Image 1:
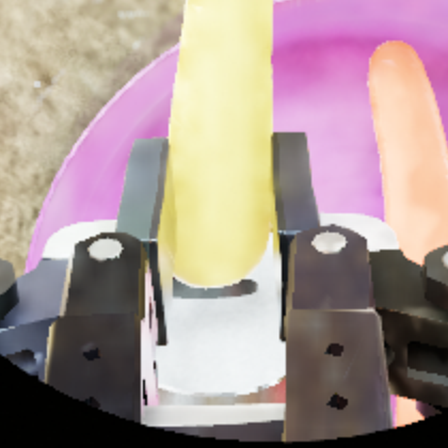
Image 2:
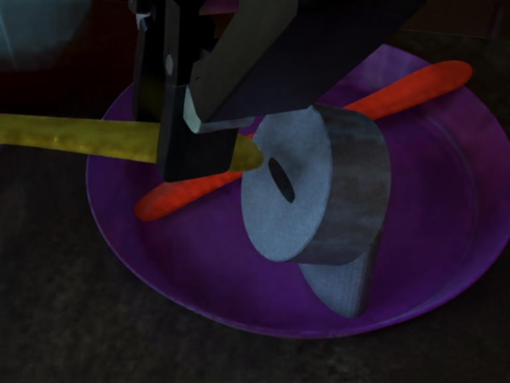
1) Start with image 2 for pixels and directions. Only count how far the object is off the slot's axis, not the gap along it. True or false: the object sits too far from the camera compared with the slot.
False

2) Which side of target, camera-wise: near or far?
Near.

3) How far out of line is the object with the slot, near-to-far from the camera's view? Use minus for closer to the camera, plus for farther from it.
-5.8 mm

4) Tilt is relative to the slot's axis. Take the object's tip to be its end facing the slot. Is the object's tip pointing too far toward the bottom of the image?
No

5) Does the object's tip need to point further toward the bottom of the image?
Yes

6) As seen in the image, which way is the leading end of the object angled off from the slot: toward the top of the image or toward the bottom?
top

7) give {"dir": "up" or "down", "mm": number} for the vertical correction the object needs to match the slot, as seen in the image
{"dir": "down", "mm": 8.2}

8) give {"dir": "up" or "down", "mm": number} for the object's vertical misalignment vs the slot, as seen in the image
{"dir": "up", "mm": 8.2}

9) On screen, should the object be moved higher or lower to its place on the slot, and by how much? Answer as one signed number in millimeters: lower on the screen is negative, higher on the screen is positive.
-8.2 mm
